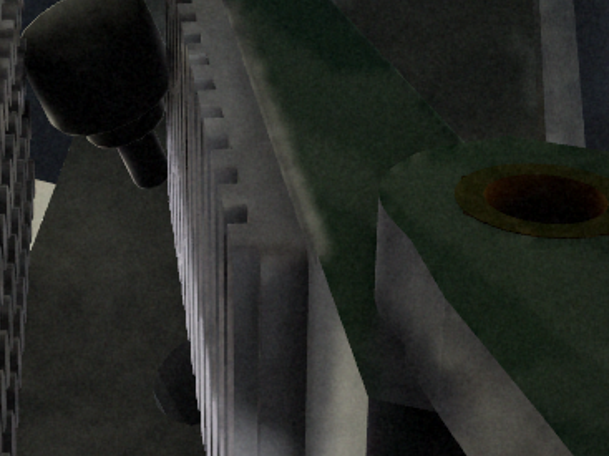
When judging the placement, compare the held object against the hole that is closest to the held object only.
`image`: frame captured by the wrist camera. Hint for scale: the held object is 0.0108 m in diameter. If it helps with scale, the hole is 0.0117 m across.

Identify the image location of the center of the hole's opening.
(215, 373)
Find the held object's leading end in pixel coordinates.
(154, 177)
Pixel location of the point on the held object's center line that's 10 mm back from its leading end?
(108, 84)
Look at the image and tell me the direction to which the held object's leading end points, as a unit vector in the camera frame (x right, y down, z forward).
[0.39, 0.76, 0.53]
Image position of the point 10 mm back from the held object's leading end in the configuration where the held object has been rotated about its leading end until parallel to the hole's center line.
(109, 83)
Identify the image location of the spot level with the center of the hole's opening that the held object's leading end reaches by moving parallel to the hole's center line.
(233, 340)
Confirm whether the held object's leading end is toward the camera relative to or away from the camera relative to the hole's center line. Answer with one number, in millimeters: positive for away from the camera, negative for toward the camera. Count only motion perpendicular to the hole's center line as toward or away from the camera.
2.9
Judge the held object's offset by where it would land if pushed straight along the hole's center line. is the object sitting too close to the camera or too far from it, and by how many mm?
too far from the camera, 2.9 mm
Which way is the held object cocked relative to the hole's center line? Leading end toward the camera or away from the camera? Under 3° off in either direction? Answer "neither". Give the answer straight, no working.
neither
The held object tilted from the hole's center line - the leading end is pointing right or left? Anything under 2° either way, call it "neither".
neither
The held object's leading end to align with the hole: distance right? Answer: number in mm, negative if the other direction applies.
-2.7
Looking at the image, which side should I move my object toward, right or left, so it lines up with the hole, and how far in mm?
Left, 2.7 mm
